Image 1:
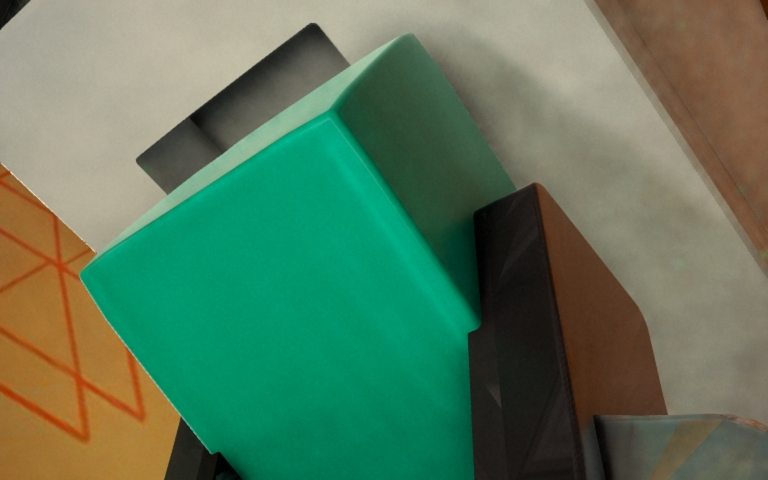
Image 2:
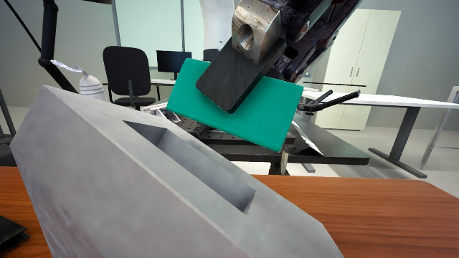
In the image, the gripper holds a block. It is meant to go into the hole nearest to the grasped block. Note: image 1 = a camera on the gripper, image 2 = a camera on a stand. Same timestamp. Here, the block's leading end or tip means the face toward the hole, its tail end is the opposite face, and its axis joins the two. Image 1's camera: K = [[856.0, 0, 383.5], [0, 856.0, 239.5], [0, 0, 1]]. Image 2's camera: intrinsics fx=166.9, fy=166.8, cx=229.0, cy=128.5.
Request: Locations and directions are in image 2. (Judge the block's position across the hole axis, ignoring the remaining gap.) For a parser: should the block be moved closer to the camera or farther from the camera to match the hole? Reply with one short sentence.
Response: It should be moved closer to the camera.
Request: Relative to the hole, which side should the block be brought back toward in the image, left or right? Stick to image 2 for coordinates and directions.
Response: Left
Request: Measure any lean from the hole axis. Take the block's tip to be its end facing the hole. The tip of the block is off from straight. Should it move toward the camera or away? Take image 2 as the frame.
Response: away
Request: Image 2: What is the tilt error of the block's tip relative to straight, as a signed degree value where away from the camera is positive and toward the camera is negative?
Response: -3°
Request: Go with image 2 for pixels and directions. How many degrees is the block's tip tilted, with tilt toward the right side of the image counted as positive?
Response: 10°
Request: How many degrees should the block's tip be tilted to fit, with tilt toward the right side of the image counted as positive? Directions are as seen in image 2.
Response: -10°
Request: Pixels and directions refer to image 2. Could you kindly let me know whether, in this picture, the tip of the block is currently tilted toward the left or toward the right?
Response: The tip is tilted toward the right.
